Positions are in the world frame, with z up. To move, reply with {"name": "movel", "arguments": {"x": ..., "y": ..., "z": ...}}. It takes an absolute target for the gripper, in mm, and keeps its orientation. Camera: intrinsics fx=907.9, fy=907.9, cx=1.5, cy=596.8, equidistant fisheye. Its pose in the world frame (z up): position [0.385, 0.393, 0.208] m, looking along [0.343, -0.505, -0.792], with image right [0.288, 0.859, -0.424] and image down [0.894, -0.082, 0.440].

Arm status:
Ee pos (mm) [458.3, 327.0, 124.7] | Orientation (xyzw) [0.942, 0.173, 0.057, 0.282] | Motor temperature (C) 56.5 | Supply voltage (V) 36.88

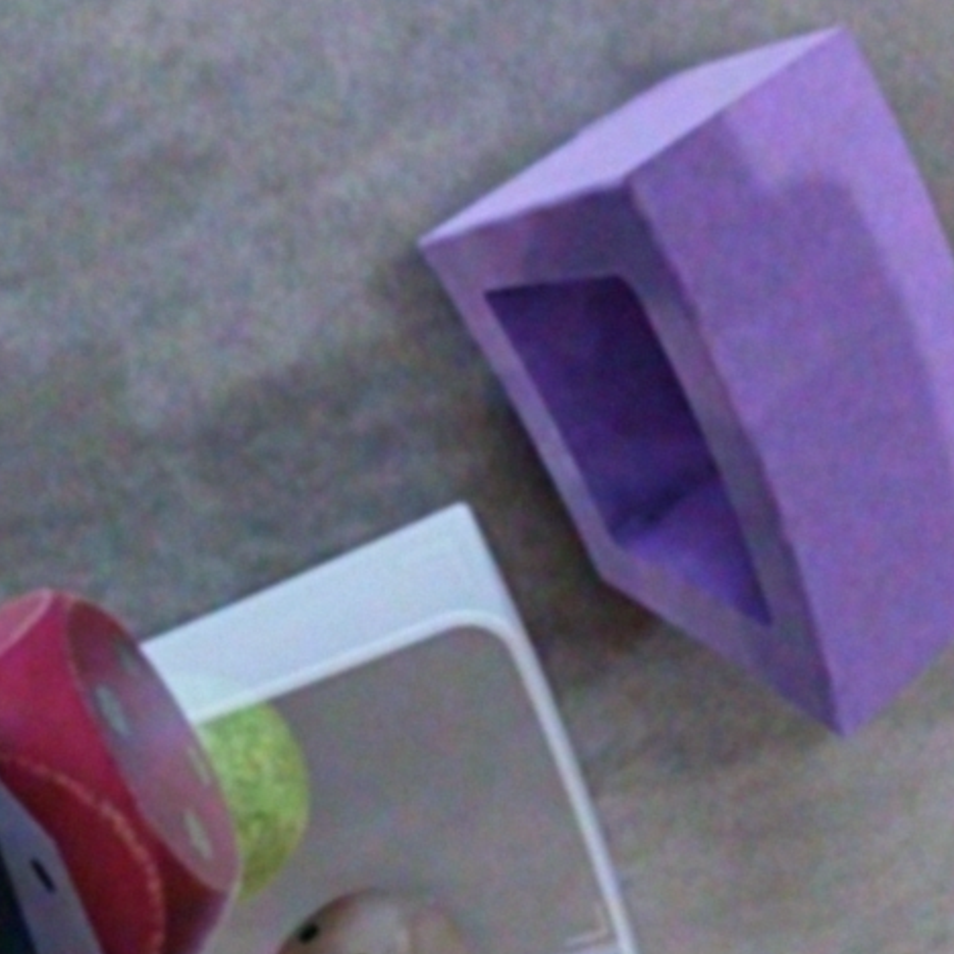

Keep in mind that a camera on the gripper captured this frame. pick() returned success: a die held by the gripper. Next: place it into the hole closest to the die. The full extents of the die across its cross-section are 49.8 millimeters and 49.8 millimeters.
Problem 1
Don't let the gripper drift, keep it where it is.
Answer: {"name": "movel", "arguments": {"x": 458.3, "y": 327.0, "z": 124.7}}
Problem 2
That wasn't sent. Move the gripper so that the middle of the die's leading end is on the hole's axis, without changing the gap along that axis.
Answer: {"name": "movel", "arguments": {"x": 466.0, "y": 324.4, "z": 110.2}}
